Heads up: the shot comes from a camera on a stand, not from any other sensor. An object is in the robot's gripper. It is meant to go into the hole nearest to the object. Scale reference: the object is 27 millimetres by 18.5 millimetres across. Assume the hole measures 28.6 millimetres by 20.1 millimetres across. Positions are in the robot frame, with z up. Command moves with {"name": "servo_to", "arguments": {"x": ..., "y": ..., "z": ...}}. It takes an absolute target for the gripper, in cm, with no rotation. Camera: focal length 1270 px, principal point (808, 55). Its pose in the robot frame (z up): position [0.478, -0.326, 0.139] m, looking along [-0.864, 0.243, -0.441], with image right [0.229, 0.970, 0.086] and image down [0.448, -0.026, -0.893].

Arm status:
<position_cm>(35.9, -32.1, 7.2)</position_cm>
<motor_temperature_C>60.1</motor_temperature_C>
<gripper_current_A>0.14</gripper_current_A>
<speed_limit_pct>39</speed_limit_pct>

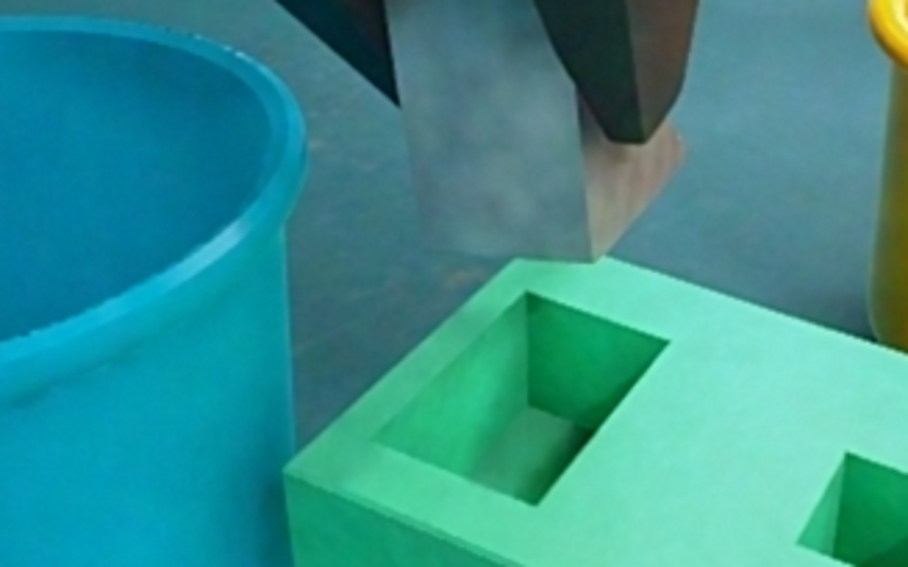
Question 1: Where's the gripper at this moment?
(35.9, -32.1, 7.2)
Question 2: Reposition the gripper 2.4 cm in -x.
{"name": "servo_to", "arguments": {"x": 33.5, "y": -32.1, "z": 7.2}}
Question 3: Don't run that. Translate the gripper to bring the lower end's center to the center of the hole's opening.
{"name": "servo_to", "arguments": {"x": 36.6, "y": -32.5, "z": 5.3}}
